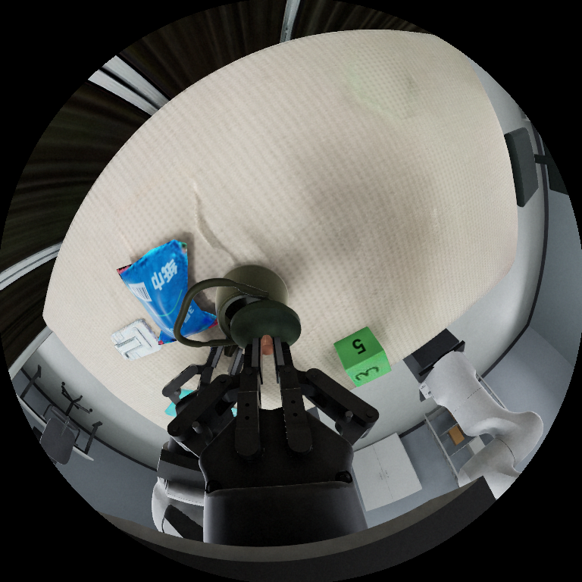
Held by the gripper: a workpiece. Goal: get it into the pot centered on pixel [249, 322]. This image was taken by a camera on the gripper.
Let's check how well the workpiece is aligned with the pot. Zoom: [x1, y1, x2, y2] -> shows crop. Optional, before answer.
[200, 230, 340, 370]
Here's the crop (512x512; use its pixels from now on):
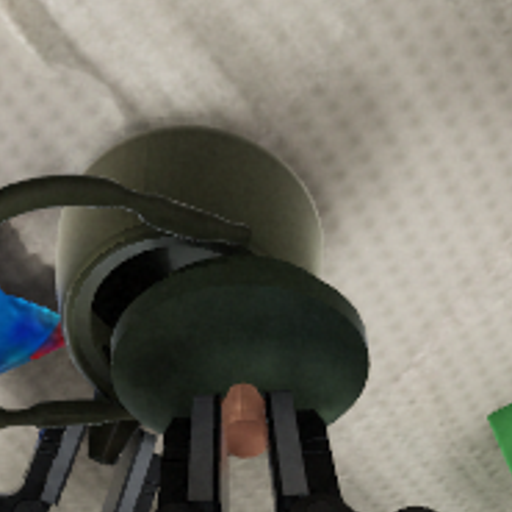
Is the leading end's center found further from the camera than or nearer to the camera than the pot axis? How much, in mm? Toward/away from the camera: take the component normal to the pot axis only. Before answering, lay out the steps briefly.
Leading end at (238, 334), pot at (181, 336)
Gap along the axis ≈ 27.4 mm
Pushed straight in, it lands at (237, 281)
Its miss has a component of 57.6 px nearer to the camera
Scale that way ≈ 2.79 px/mm
Offset = 57.6 / 2.79 = 20.6 mm
Final answer: Nearer, 20.6 mm
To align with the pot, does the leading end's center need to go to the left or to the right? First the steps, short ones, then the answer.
Leading end at (238, 334), pot at (181, 336)
Gap along the axis ≈ 27.4 mm
Pushed straight in, it lands at (237, 281)
Its miss has a component of 53.8 px to the right
Scale that way ≈ 3.3 px/mm
Offset = 53.8 / 3.3 = 16.3 mm
Final answer: Left
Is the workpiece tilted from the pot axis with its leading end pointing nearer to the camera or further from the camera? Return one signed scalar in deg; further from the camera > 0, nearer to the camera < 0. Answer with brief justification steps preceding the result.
If it were straight, the workpiece would be seen about 35° from end-on
It's seen about 48° from end-on
Its rear end leans 48 - 35 = 13° further from the camera, so its leading end points nearer to the camera
Final answer: -13
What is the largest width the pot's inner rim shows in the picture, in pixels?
221 px
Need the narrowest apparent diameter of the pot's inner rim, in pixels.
183 px
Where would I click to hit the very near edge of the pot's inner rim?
(183, 236)
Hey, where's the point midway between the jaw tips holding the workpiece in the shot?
(246, 439)
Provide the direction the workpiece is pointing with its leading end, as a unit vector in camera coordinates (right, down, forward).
[-0.12, -0.63, 0.77]
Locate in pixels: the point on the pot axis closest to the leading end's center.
(176, 392)
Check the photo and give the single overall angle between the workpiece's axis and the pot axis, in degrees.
13 degrees
